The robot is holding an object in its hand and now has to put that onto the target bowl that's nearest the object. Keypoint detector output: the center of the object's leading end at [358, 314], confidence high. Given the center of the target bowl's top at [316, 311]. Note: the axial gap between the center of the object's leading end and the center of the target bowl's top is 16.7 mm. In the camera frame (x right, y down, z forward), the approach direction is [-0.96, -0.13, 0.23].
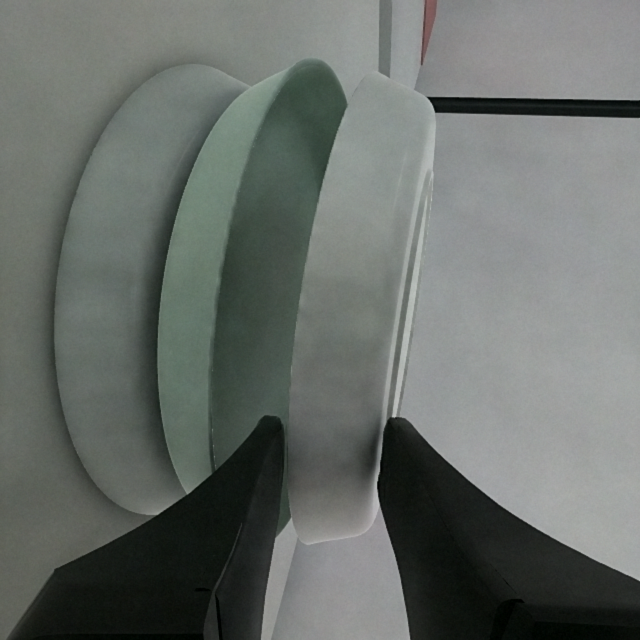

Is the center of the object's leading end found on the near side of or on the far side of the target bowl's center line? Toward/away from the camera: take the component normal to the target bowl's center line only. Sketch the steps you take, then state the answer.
Leading end at [358, 314], target bowl at [316, 311]
Gap along the axis ≈ 16.7 mm
Pushed straight on, it lands at [322, 309]
Its miss has a component of 5.0 px to the far side
Scale that way ≈ 0.53 px/mm
Offset = 5.0 / 0.53 = 9.4 mm
So: Far side

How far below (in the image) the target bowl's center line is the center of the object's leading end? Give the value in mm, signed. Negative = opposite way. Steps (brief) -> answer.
Leading end at [358, 314], target bowl at [316, 311]
Gap along the axis ≈ 16.7 mm
Pushed straight on, it lands at [322, 309]
Its miss has a component of 2.6 px toward the top of the picture
Scale that way ≈ 2.28 px/mm
Offset = 2.6 / 2.28 = 1.1 mm
So: -1.1

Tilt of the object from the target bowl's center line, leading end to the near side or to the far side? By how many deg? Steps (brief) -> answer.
If it were straight, the object would be seen about 82° from end-on
It's seen about 81° from end-on
Its tail end leans 82 - 81 = 1° to the near side, so its leading end points to the far side
So: Far side, 1°

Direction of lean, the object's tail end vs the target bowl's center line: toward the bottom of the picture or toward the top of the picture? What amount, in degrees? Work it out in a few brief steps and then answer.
Leading end at [358, 314]
20 mm back along its center line: [404, 320]
If it were straight, that would be at [404, 320]
The difference has a component of 0.6 px toward the bottom of the picture
At about 2.33 px/mm, that's 0.6 / 2.33 = 0.3 mm
Its tail end leans asin(0.3 / 20) = 1° that way, so its leading end points toward the top of the picture
So: Down, 1°

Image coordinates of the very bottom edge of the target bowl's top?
[288, 523]

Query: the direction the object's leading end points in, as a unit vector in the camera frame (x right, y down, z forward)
[-0.96, -0.15, 0.24]
